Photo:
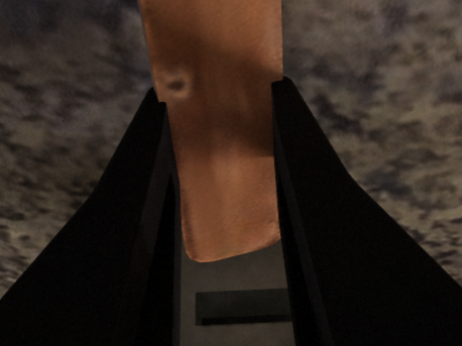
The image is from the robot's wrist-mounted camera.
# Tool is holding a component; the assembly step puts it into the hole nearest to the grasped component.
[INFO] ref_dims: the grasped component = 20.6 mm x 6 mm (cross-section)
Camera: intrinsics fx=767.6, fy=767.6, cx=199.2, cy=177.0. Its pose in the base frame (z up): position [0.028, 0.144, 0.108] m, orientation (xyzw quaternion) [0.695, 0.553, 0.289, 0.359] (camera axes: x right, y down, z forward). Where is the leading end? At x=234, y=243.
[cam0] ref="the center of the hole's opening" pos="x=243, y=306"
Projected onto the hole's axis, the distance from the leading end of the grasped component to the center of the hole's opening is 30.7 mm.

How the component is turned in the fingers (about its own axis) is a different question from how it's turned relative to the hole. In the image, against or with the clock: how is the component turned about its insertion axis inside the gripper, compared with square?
against the clock
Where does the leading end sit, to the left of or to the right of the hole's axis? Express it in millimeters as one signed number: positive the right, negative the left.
0
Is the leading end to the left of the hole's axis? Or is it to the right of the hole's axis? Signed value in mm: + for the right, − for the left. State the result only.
0
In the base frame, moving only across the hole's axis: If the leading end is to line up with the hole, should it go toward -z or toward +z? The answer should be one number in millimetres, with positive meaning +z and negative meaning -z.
0
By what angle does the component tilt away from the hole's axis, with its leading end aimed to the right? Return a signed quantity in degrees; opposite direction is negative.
-1
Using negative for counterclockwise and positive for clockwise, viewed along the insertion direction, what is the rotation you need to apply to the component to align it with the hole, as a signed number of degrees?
+14°
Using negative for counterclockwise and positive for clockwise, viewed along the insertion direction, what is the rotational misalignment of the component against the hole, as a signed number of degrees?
-14°
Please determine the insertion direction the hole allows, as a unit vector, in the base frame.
[0.99, -0.12, 0.00]
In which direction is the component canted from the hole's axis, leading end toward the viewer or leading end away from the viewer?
toward
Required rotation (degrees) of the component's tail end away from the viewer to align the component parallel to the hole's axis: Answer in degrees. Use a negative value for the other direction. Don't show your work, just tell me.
-7
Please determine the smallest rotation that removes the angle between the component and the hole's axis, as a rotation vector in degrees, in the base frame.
[1, 7, 0]
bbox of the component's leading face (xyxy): [190, 223, 278, 265]
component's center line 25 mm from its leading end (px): x=225, y=160
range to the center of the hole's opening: 18.6 cm
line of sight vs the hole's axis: 26°
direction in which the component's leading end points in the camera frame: [0.10, 0.67, 0.73]
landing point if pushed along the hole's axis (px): x=242, y=308
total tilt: 7°
